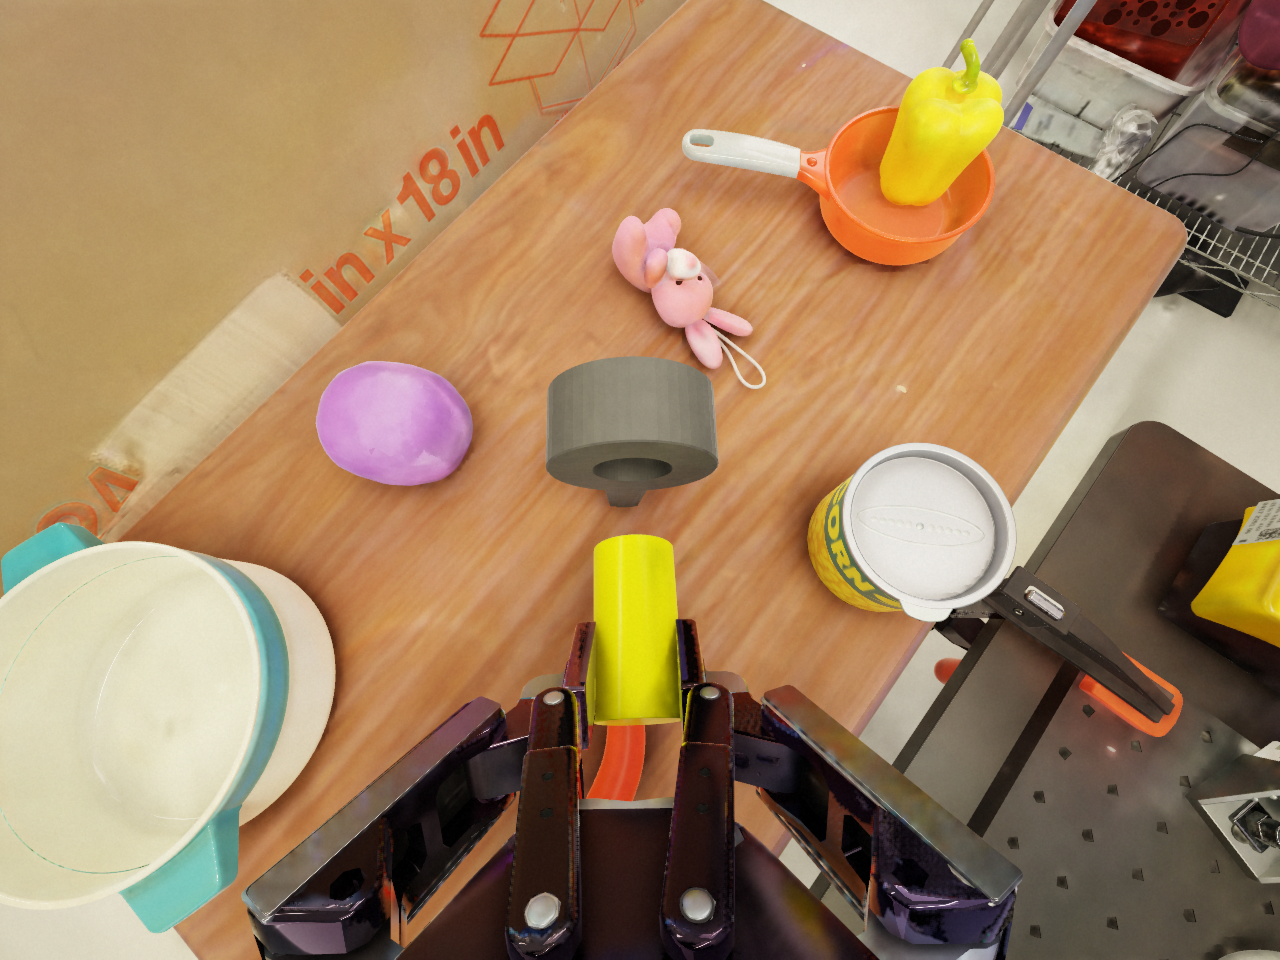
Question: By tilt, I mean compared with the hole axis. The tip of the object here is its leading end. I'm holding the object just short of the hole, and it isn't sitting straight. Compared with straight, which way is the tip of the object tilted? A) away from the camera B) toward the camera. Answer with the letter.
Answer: A
